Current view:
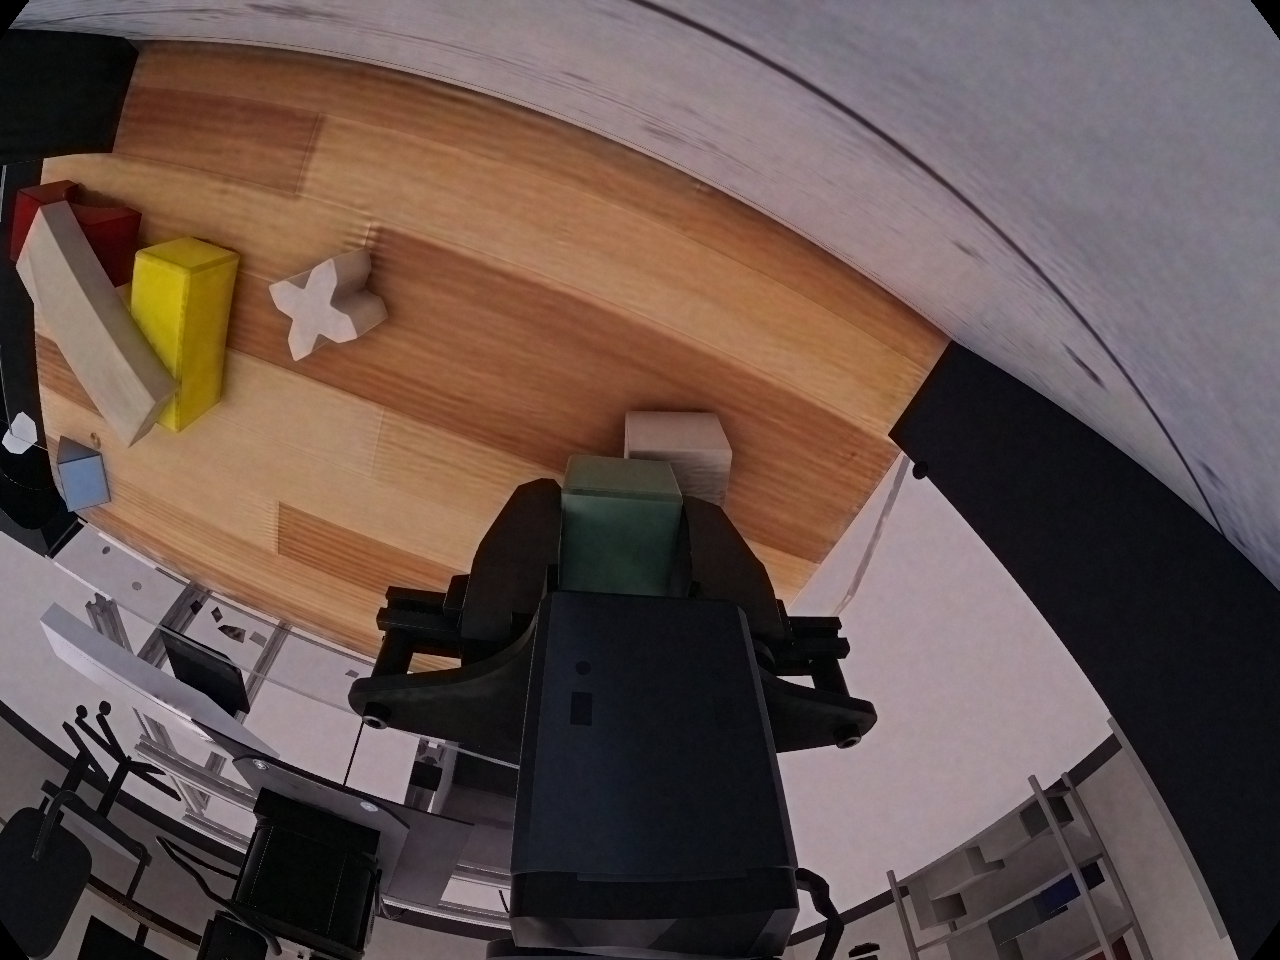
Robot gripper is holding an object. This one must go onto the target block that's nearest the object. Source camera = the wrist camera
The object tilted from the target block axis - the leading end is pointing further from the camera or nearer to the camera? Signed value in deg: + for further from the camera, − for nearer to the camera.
11
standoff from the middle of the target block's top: 0.31 cm
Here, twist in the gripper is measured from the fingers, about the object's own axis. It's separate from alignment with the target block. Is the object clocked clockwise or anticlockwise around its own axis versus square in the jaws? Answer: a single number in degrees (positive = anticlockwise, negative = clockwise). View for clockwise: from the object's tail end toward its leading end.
1
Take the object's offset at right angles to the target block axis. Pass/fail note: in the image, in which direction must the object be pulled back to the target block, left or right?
Right
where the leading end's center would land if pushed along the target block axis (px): [615, 499]
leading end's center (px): [615, 505]
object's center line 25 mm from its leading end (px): [617, 542]
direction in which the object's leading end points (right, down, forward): [-0.07, -0.33, 0.94]
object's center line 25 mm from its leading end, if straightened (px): [616, 559]
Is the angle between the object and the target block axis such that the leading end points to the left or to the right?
left
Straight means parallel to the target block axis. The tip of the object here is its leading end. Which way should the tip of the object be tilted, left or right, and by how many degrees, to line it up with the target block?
Right, 2 degrees
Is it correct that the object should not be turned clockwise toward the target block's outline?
Yes
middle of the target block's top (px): [677, 494]
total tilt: 11°
